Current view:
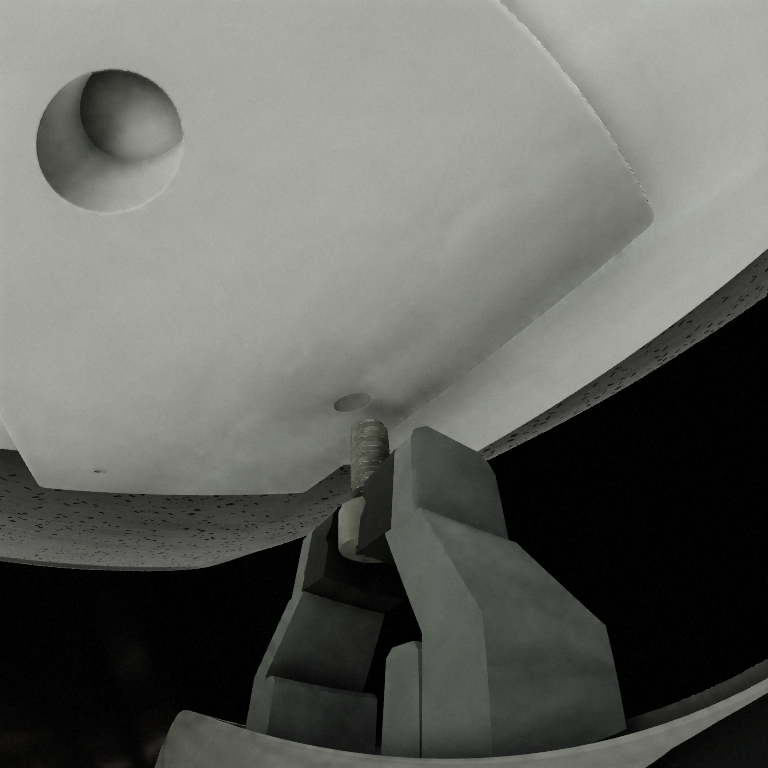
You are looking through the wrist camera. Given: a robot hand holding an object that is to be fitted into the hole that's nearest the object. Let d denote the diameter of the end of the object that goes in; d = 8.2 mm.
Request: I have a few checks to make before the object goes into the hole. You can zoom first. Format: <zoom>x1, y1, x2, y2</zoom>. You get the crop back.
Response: <zoom>240, 310, 410, 480</zoom>
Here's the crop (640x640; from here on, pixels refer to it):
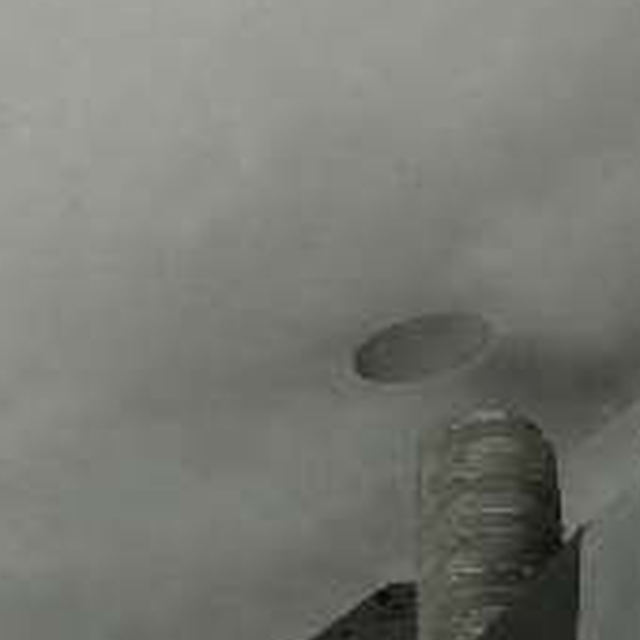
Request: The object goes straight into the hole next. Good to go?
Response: Not yet. Swing the object's back end 9 degrees right and 21 degrees away from the camera, pivoting on its leading end. Shift the object 2.0 mm left and 2.9 mm away from the camera. Then slide it straight in.
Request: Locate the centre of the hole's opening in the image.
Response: [424, 352]
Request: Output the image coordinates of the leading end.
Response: [485, 456]
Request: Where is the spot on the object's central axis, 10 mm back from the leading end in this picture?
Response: [492, 594]
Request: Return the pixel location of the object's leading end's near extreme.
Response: [478, 408]
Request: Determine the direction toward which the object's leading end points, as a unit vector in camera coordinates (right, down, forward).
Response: [-0.06, -0.66, 0.75]
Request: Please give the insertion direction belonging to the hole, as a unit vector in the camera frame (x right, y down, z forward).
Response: [-0.25, -0.85, 0.46]
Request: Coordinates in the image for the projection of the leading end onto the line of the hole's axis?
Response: [457, 481]
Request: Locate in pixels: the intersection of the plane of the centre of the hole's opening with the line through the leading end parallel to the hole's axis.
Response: [451, 324]
